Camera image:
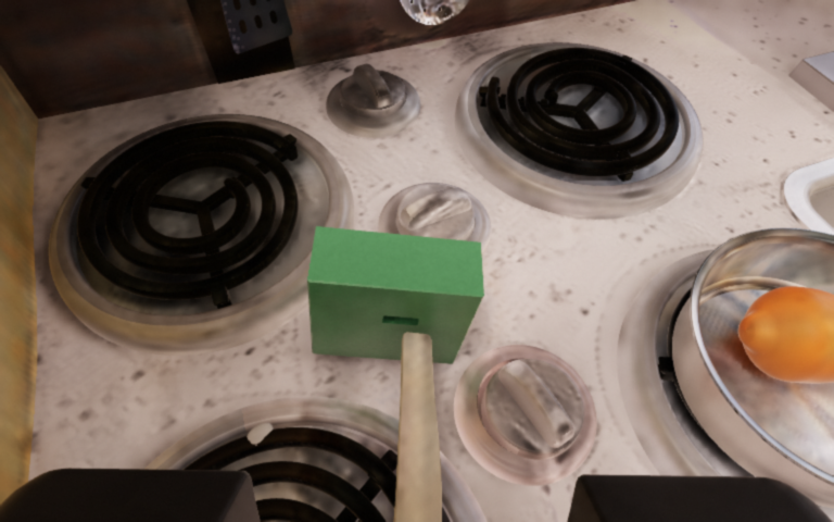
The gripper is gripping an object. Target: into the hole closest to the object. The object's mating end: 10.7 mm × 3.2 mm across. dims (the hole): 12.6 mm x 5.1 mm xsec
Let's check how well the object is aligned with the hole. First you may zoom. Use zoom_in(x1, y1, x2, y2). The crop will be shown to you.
zoom_in(320, 290, 480, 450)
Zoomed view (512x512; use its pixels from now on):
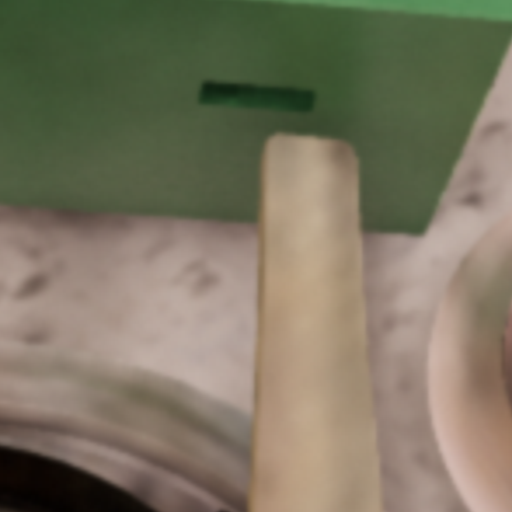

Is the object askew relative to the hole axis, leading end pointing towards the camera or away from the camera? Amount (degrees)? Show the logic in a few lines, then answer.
Leading end at (308, 145)
30 mm back along its center line: (305, 392)
If it were straight, that would be at (303, 408)
The difference has a component of 13.5 px towards the camera
At about 3.37 px/mm, that's 13.5 / 3.37 = 4.0 mm
Its tail end leans asin(4.0 / 30) = 8° that way, so its leading end points away from the camera
Answer: away, 8°

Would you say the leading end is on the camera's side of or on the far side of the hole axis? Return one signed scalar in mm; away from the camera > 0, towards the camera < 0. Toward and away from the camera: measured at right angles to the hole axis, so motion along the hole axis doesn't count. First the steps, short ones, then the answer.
Leading end at (308, 145), hole at (257, 97)
Gap along the axis ≈ 2.2 mm
Pushed straight in, it lands at (309, 127)
Its miss has a component of 28.8 px away from the camera
Scale that way ≈ 4.29 px/mm
Offset = 28.8 / 4.29 = 6.7 mm
Answer: 6.7

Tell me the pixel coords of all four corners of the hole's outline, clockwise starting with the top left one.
(201, 81), (317, 90), (311, 112), (198, 103)

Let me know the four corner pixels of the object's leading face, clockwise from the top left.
(265, 132), (356, 141), (351, 157), (261, 149)

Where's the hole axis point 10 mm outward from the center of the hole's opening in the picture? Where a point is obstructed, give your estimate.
(253, 180)

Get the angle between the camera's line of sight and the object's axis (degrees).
55°

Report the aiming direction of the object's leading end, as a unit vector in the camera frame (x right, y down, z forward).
[0.01, -0.73, 0.68]

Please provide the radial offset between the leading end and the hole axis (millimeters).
8.9 mm
